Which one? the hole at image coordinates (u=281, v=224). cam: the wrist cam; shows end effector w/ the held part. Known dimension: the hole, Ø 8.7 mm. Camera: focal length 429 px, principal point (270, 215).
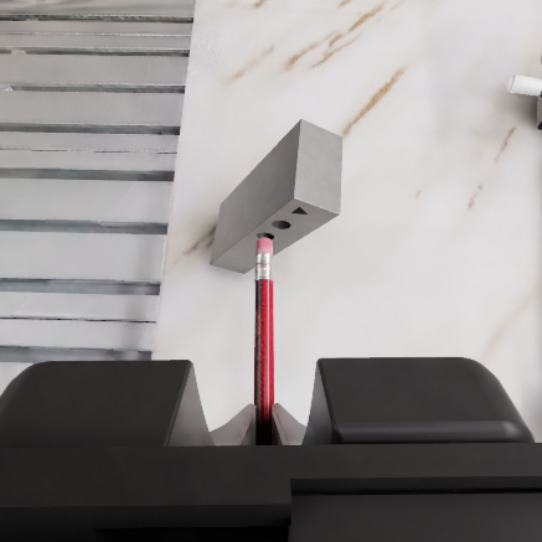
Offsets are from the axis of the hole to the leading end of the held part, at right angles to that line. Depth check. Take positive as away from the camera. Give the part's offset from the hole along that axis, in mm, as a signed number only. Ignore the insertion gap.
-5

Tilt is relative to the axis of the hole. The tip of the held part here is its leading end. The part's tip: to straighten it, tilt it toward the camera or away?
Toward, by 3°.

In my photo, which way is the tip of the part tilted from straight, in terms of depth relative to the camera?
Away from the camera

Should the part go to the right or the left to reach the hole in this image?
The right

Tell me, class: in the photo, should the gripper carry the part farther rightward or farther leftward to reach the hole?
It should carry it farther rightward.

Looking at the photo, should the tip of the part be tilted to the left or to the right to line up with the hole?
To the right.

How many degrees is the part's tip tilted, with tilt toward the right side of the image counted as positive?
-6°
